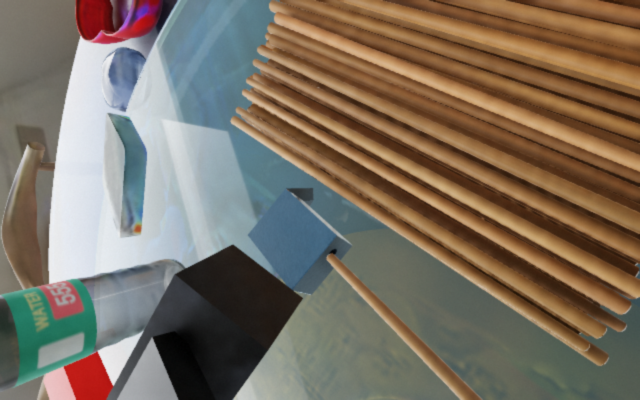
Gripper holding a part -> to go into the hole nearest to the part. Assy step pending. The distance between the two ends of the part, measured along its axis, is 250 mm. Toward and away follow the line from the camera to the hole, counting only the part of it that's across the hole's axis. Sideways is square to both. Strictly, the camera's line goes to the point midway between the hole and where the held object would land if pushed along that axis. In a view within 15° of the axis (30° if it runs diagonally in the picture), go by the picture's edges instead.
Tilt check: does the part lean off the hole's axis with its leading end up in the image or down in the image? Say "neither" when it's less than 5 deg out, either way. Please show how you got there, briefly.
Leading end at (329, 255)
50 mm back along its center line: (396, 323)
If it were straight, that would be at (394, 322)
The difference has a component of 0.2 px down in the image
At about 2.08 px/mm, that's 0.2 / 2.08 = 0.1 mm
Its tail end leans asin(0.1 / 50) = 0° that way
Answer: neither
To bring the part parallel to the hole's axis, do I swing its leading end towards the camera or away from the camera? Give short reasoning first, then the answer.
If it were straight, the part would be seen about 61° from end-on
It's seen about 68° from end-on
Its tail end leans 68 - 61 = 7° away from the camera, so its leading end points towards the camera
Answer: Away
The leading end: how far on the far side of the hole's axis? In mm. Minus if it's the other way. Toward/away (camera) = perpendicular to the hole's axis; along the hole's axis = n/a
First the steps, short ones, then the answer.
Leading end at (329, 255), hole at (332, 253)
Gap along the axis ≈ 1.9 mm
Pushed straight in, it lands at (327, 253)
Its miss has a component of 3.5 px towards the camera
Scale that way ≈ 0.82 px/mm
Offset = 3.5 / 0.82 = 4.3 mm
Answer: -4.3
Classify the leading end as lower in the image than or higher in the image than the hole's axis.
Lower
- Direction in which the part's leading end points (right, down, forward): [-0.64, -0.57, 0.51]
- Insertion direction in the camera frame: [-0.61, -0.51, 0.60]
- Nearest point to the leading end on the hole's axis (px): (334, 255)
